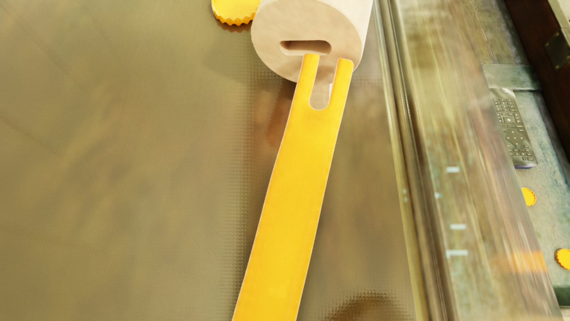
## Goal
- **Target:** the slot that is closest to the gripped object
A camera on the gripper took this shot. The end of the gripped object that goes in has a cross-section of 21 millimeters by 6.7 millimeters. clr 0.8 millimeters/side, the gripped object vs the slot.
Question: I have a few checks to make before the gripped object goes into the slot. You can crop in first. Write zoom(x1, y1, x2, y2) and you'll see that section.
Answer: zoom(200, 20, 440, 260)
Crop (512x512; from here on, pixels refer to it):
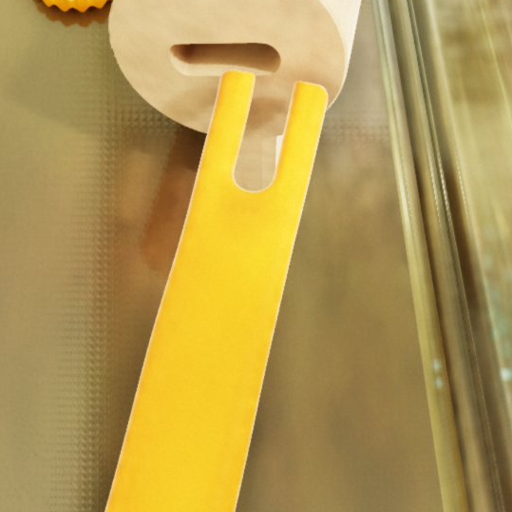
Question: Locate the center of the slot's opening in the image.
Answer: (224, 60)
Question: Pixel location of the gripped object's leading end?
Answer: (275, 81)
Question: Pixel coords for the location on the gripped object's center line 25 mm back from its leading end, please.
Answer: (247, 195)
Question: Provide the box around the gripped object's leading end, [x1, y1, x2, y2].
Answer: [223, 64, 328, 96]
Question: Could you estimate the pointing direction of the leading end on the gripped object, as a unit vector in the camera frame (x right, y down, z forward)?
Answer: [0.24, -0.93, 0.28]
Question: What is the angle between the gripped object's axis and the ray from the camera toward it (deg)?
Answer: 54°
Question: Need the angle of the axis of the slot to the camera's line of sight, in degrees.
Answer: 46°
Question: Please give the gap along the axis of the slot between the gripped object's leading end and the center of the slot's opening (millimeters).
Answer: 2.7 mm
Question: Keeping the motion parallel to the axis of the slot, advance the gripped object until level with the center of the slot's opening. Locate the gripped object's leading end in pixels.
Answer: (278, 70)
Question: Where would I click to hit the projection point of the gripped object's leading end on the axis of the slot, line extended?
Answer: (221, 70)
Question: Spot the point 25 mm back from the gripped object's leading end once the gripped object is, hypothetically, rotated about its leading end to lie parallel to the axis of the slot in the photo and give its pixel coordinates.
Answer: (249, 186)
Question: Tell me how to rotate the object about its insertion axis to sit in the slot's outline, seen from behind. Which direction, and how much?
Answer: Counterclockwise, 14 degrees
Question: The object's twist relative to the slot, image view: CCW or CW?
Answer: CW
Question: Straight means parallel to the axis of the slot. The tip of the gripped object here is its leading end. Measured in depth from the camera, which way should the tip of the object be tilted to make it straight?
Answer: Away from the camera
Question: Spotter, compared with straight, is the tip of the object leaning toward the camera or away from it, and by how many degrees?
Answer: Toward the camera, 7°
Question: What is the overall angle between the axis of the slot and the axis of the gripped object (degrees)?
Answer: 7°
